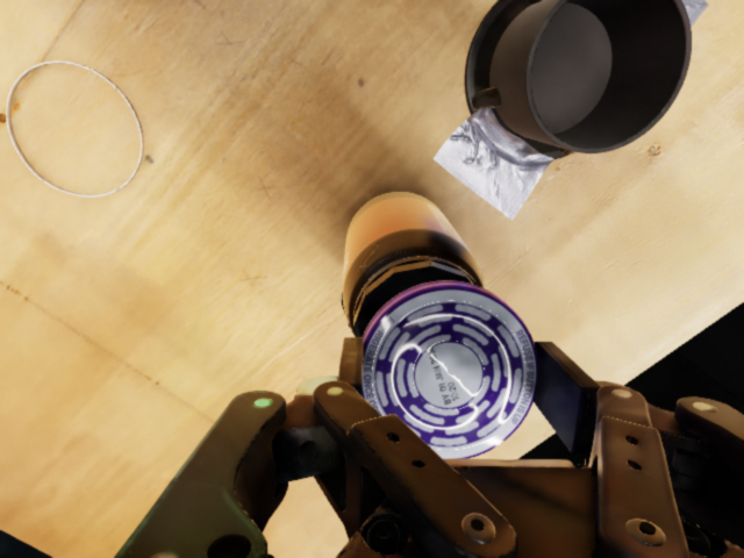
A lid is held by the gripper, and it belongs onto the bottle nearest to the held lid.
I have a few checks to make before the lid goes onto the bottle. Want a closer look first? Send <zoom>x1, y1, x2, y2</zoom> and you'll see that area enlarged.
<zoom>320, 160, 620, 460</zoom>
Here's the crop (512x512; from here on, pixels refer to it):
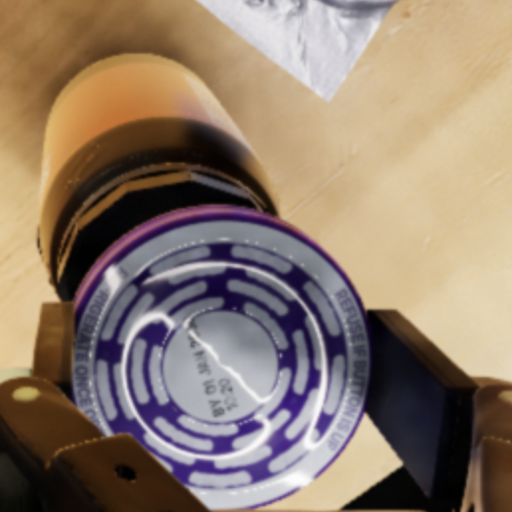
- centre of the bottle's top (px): (176, 291)
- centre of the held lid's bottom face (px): (213, 354)
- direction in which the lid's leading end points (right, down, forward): [-0.02, -0.12, 0.99]
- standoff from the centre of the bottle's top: 26.4 mm
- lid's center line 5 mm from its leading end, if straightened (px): (217, 368)
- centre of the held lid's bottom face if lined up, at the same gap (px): (193, 350)
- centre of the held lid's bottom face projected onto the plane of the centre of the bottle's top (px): (193, 295)

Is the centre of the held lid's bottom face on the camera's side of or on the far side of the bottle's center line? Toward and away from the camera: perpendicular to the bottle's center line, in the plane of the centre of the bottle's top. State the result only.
far side

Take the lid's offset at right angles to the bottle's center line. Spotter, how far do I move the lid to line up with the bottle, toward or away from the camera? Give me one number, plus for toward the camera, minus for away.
+2.6 mm

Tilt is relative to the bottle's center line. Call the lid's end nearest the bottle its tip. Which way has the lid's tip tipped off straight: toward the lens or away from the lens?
Away from the lens, by 15°.

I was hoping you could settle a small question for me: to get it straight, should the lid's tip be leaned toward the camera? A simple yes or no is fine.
Yes
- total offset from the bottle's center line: 4.6 mm
